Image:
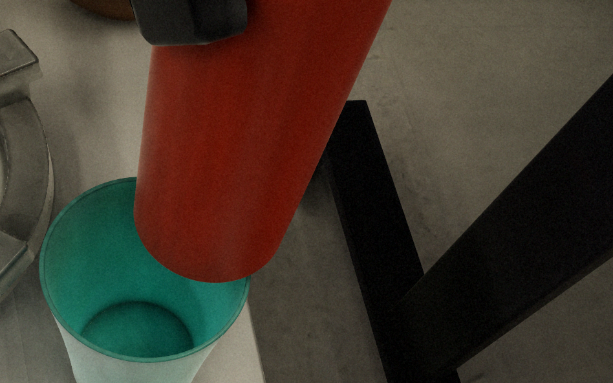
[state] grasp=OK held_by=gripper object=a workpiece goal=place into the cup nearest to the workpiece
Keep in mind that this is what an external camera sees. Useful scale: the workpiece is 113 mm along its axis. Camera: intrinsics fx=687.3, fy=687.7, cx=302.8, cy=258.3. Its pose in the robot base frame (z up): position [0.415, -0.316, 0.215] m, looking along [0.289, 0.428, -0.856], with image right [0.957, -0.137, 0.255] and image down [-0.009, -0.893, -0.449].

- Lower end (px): [210, 217]
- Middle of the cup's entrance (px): [149, 263]
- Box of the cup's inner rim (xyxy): [43, 180, 246, 355]
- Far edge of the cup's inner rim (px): [168, 182]
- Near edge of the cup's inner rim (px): [127, 356]
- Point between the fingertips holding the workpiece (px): [307, 13]
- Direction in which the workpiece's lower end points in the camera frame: [-0.26, 0.45, 0.86]
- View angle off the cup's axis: 27°
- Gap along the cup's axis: 5.8 mm
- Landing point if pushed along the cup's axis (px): [206, 229]
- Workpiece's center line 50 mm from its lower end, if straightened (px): [249, 75]

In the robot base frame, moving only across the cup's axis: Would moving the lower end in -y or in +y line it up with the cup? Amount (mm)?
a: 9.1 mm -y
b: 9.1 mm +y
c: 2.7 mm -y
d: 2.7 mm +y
a

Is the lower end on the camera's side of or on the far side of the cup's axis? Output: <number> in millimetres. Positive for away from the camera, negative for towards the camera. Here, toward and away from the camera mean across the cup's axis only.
12.2

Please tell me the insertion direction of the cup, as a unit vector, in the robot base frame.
[0.00, 0.00, -1.00]

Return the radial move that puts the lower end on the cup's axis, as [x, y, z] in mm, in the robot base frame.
[-14.2, -9.1, 0.0]

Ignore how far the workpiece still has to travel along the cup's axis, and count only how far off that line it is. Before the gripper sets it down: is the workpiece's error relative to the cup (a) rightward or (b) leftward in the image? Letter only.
a

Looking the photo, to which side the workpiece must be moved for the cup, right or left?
Left

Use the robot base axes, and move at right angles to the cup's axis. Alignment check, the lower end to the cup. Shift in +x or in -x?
-x

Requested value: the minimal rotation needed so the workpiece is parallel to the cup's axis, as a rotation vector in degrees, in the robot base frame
[0, 0, 0]
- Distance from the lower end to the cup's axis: 16.8 mm
